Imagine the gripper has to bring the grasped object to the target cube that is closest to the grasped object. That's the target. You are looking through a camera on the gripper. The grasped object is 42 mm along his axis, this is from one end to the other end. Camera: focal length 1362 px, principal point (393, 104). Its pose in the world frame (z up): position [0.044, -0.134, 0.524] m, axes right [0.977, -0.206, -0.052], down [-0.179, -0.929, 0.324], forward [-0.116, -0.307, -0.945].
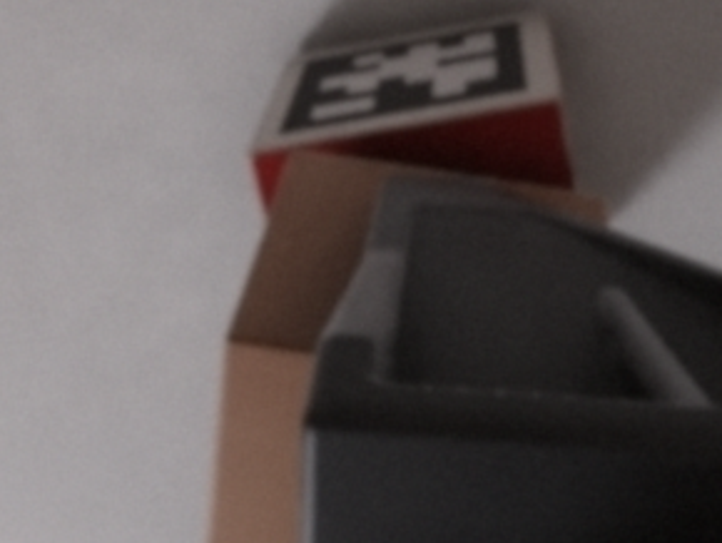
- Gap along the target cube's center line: 3 mm
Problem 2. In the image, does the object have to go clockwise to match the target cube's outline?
No.
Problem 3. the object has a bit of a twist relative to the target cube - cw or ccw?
cw
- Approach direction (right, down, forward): [0.05, -0.32, 0.94]
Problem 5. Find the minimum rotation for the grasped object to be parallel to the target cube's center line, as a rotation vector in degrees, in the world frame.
[-4, 3, 0]
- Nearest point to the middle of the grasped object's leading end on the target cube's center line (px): (432, 278)
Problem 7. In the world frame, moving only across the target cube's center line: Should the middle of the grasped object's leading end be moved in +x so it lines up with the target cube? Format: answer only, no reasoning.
Yes
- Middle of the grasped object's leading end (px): (429, 305)
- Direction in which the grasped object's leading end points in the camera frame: [0.08, -0.39, 0.92]
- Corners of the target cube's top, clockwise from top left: (242, 152), (564, 93), (615, 382), (314, 429)
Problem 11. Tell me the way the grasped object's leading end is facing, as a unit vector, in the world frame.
[0.04, 0.07, -1.00]
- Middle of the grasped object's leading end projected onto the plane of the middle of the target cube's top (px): (430, 296)
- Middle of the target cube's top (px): (433, 269)
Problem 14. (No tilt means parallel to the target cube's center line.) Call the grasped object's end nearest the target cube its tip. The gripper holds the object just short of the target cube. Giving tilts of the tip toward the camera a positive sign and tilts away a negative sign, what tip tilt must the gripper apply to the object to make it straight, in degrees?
-4°
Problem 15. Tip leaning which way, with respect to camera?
Toward the camera.
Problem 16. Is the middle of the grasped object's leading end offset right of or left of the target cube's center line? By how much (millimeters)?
0 mm
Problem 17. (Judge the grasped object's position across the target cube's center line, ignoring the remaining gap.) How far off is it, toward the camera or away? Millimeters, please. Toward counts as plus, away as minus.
-4 mm
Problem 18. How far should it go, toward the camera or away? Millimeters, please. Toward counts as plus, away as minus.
+4 mm
